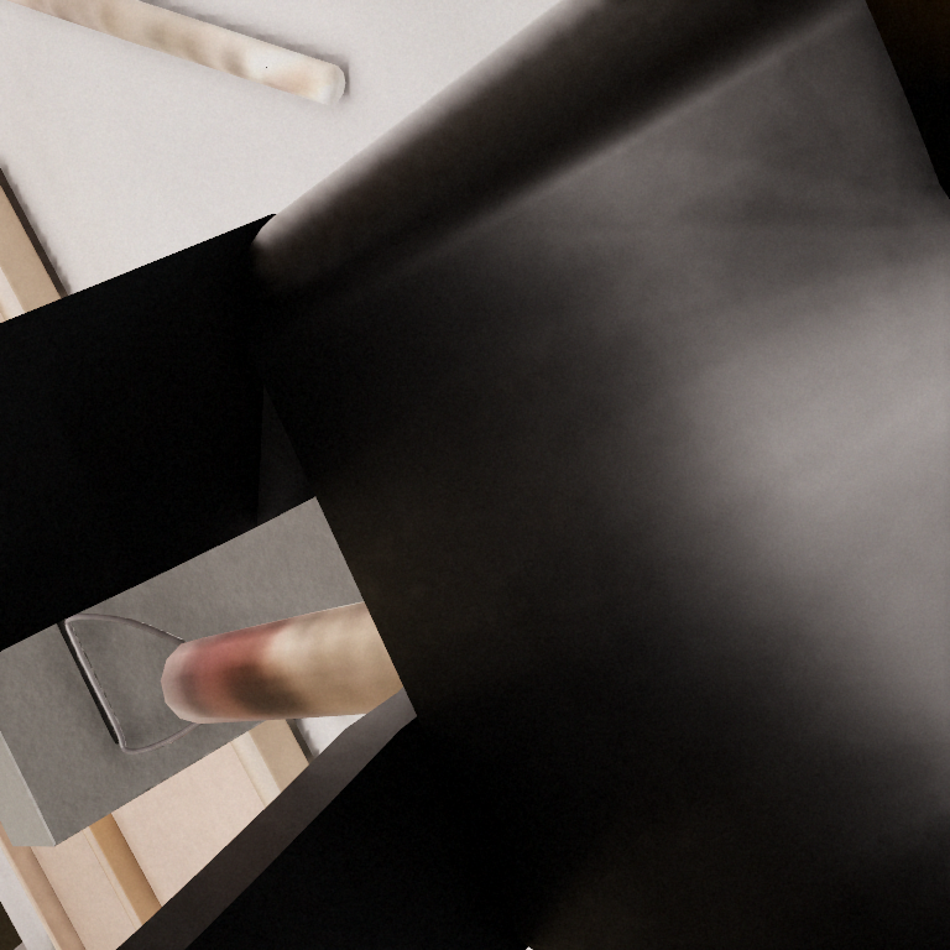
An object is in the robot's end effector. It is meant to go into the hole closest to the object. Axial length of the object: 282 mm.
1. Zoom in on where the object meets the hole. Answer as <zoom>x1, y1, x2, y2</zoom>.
<zoom>0, 380, 520, 900</zoom>
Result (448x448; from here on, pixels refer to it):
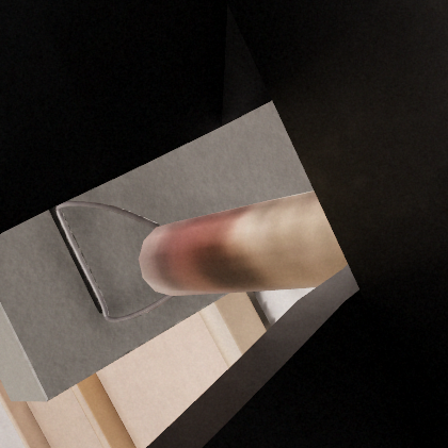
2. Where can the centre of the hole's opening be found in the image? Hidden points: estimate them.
(76, 252)
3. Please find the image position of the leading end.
(81, 264)
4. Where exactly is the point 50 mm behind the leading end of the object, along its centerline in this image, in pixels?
(164, 251)
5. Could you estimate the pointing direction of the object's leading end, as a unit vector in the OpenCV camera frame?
[-0.66, 0.21, 0.72]
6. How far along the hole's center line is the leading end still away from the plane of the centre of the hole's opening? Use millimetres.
2.7 mm
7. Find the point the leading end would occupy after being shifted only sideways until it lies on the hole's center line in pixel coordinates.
(78, 251)
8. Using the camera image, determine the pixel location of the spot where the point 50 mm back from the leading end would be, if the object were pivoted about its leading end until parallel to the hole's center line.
(138, 238)
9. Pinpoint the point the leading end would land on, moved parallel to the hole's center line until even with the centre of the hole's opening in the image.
(78, 265)
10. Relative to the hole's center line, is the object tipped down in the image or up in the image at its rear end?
Down
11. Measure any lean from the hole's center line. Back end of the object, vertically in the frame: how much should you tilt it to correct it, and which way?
6°, up
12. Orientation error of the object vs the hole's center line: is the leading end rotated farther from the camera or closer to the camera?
Closer
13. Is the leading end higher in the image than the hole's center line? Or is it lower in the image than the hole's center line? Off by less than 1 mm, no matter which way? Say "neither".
Lower
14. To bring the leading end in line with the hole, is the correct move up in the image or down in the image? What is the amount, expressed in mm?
Up, 3.7 mm
